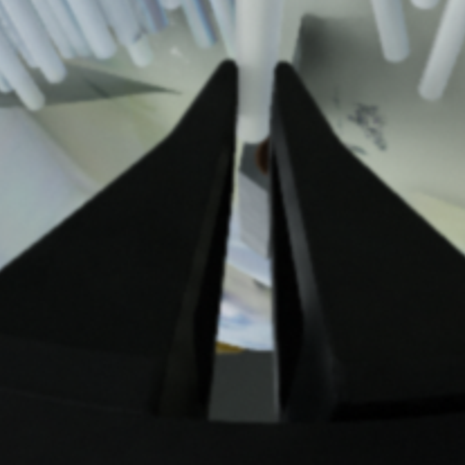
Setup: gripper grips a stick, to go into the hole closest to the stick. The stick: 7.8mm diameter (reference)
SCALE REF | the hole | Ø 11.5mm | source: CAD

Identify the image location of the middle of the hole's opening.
(279, 157)
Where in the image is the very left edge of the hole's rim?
(257, 155)
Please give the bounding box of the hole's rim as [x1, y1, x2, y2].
[257, 137, 301, 177]
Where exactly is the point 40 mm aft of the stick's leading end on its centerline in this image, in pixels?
(258, 15)
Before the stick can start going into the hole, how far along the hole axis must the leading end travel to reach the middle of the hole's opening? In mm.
26.2 mm
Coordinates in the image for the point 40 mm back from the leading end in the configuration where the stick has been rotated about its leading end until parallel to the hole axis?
(254, 14)
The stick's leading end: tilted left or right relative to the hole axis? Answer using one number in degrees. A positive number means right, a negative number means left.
-1
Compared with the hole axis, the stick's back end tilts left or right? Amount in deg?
Right, 1°
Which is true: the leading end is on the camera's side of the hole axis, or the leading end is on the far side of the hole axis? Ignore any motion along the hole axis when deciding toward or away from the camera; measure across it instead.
Camera's side
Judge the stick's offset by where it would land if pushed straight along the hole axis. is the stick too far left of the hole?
yes
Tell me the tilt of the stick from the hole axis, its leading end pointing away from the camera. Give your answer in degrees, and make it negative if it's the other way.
0
